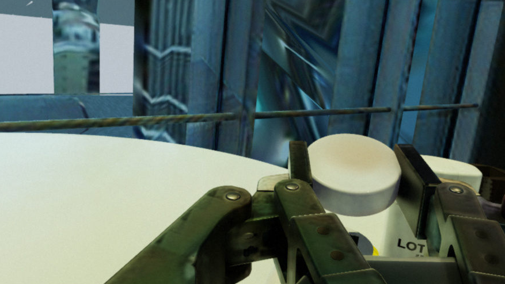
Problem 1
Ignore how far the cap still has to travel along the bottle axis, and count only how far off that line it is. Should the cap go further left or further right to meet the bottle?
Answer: left
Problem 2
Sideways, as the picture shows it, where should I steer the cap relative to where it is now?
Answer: Further left
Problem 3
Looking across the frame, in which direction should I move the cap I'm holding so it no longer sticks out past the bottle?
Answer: To the left.
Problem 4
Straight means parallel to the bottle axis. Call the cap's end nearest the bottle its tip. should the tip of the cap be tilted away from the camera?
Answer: no
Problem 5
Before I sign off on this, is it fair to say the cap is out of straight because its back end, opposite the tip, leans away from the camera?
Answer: No
